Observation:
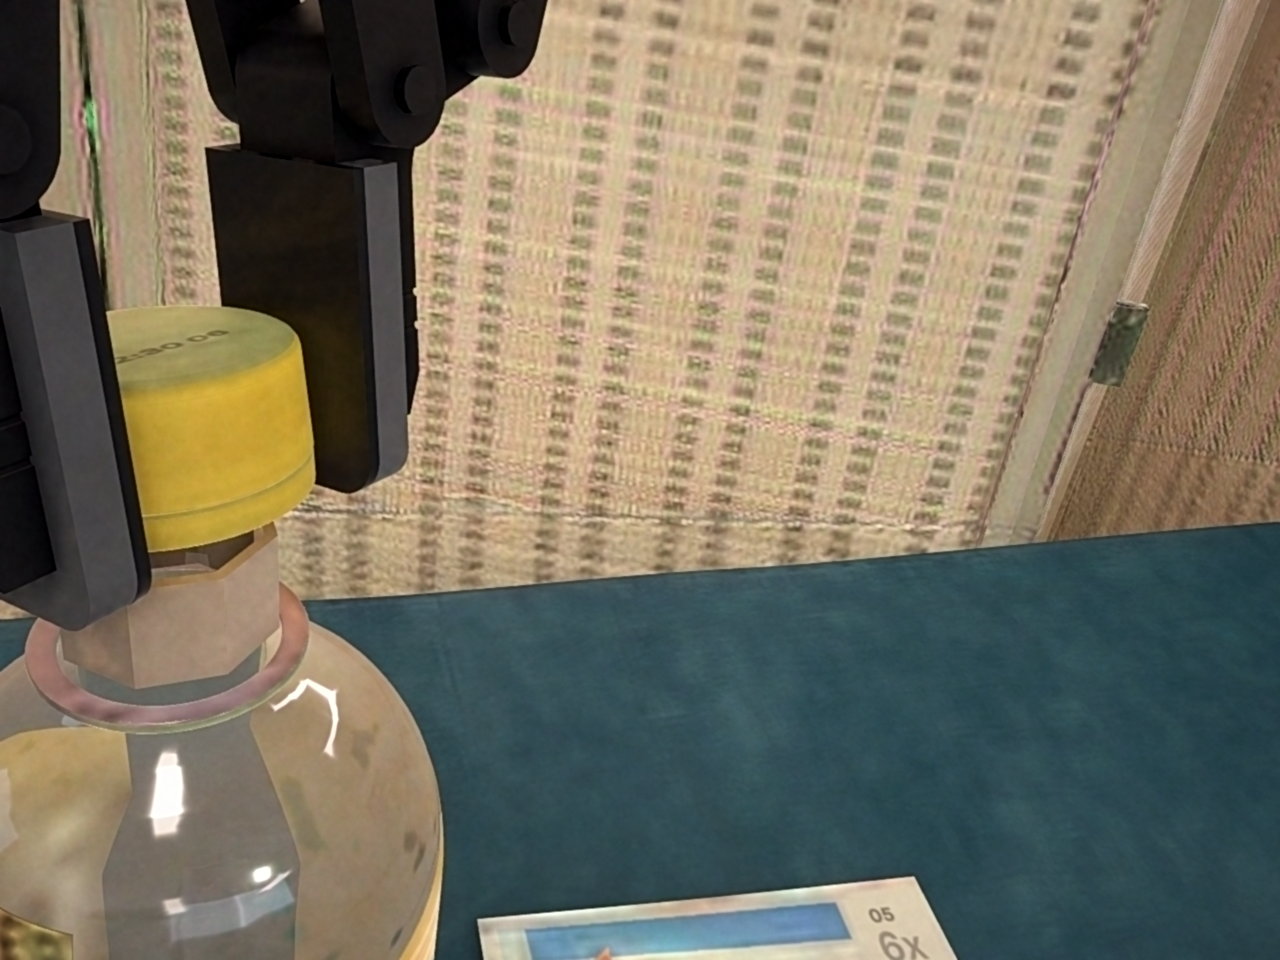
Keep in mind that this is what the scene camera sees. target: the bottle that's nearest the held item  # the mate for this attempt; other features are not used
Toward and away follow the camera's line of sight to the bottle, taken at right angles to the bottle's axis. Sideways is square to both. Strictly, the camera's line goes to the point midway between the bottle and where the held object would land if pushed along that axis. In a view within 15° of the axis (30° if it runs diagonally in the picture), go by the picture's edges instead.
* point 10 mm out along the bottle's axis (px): [158, 448]
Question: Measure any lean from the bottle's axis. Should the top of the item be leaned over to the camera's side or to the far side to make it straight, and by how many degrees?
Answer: To the camera's side, 9 degrees.
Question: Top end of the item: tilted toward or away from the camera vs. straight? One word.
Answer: away
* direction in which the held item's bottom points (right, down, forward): [-0.02, 0.91, 0.40]
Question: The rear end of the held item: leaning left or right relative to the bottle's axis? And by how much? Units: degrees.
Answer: 4 degrees left
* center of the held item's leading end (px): [174, 491]
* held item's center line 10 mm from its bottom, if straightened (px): [168, 411]
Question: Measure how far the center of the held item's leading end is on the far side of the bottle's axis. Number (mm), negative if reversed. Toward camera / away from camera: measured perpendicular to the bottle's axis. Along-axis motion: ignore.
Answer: -1.4
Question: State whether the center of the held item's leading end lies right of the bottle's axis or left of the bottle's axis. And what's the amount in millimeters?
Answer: 1.3 mm right
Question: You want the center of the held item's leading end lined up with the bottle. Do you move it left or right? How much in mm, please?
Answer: 1.3 mm left
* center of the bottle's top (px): [164, 524]
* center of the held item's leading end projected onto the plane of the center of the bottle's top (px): [176, 530]
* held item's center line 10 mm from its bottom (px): [160, 405]
